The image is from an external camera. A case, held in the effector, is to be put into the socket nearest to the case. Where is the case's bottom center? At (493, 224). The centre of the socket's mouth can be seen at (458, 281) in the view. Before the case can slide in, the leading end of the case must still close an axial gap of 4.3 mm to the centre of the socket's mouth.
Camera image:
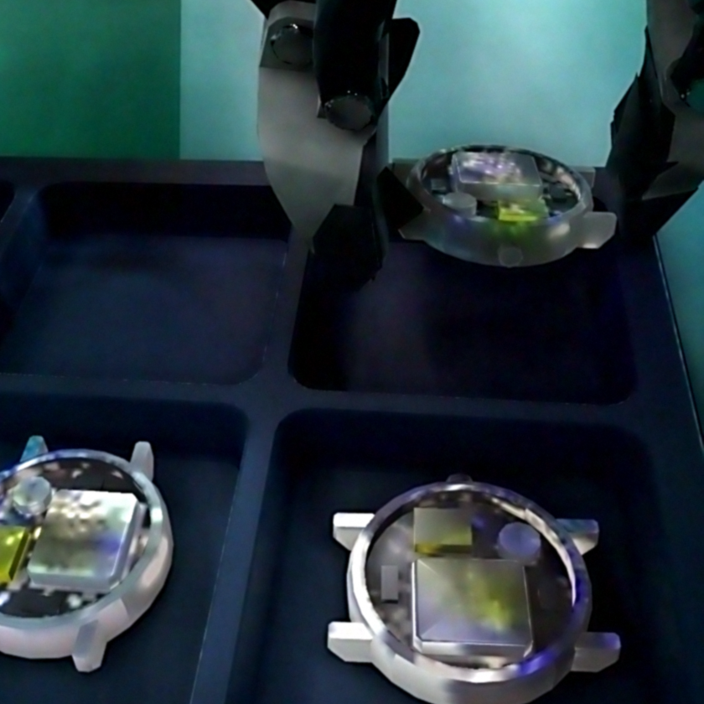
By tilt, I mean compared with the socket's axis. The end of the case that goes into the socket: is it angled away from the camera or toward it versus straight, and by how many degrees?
Toward the camera, 8°

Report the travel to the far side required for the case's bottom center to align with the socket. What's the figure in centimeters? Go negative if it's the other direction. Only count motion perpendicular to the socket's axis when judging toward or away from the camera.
-1.40

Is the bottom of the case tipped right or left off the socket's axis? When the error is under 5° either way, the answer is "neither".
neither

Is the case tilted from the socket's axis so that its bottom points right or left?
Left

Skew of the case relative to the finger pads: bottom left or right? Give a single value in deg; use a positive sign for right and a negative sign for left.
-3

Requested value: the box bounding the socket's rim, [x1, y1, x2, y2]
[285, 187, 640, 406]

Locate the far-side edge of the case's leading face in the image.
(494, 184)

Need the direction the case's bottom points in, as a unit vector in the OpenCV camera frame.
[-0.02, 0.82, 0.57]

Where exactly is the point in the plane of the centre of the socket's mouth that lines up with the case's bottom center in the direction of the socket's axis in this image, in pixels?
(491, 240)

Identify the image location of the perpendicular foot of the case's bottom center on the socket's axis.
(459, 264)
